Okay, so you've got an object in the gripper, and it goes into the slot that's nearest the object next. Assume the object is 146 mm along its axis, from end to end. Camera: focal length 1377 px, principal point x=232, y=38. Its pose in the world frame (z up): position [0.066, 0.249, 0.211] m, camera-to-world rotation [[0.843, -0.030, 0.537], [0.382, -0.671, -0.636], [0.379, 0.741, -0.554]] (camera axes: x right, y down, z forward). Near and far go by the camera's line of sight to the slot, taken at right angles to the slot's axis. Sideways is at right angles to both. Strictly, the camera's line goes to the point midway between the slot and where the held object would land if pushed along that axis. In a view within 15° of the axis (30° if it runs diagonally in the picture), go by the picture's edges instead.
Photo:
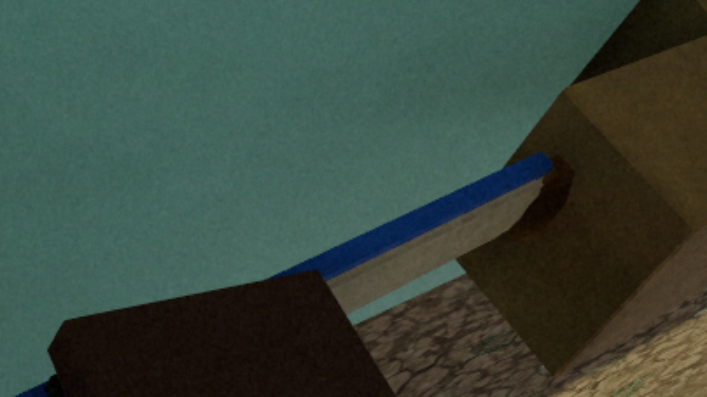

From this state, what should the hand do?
Shift the object 1.7 mm toward the bottom of the picture. Then guide it straight in.

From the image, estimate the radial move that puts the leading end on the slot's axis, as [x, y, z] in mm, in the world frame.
[0.3, -0.7, 1.5]

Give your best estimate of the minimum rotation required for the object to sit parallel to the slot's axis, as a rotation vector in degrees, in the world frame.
[0, -2, 0]

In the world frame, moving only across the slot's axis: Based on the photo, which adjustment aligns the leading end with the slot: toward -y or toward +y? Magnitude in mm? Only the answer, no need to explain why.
0.7 mm -y
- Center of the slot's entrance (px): x=536, y=199
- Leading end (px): x=527, y=188
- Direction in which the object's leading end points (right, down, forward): [0.72, -0.21, 0.66]
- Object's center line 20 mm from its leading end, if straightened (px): x=421, y=234
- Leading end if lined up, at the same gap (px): x=532, y=201
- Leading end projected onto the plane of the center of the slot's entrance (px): x=531, y=186
